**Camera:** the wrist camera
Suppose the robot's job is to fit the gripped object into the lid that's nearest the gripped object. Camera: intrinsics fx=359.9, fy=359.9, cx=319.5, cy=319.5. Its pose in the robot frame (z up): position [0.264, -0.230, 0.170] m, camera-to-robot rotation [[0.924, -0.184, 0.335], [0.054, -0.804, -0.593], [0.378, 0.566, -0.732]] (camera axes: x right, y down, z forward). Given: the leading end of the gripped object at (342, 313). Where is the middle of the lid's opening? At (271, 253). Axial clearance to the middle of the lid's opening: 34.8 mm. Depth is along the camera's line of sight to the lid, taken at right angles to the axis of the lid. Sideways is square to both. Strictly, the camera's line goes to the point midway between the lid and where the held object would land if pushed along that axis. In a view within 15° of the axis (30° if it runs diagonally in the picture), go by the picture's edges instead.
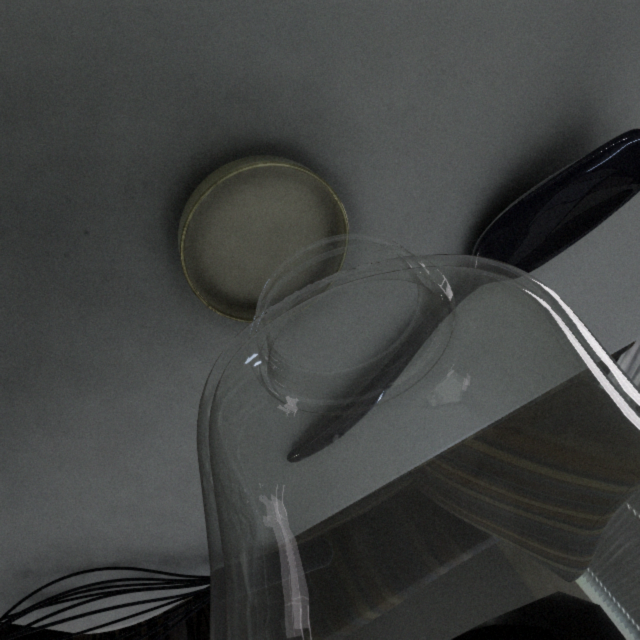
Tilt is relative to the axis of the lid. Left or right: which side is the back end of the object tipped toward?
Left

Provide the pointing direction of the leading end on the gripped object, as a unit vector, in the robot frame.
[0.18, 0.02, -0.98]

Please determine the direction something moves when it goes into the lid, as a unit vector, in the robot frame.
[0.00, 0.00, -1.00]

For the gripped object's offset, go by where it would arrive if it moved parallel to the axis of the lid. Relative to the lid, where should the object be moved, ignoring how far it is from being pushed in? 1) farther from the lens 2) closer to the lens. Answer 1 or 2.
2

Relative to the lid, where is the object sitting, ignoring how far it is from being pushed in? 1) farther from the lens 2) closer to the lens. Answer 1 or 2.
1

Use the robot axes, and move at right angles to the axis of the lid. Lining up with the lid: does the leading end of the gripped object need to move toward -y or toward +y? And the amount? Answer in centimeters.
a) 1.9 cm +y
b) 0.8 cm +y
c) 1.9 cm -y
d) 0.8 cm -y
b

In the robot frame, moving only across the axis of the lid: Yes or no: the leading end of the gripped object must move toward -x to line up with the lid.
Yes

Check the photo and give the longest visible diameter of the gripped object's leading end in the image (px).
175

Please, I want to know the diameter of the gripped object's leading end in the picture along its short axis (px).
135

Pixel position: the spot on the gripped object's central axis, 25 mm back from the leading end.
(364, 365)

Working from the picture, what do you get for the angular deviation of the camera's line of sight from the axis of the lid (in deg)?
30.0

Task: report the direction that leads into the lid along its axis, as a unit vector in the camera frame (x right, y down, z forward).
[-0.38, -0.57, 0.73]

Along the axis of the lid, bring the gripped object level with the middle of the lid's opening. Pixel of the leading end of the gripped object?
(306, 266)

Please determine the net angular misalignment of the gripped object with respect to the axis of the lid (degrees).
10.5
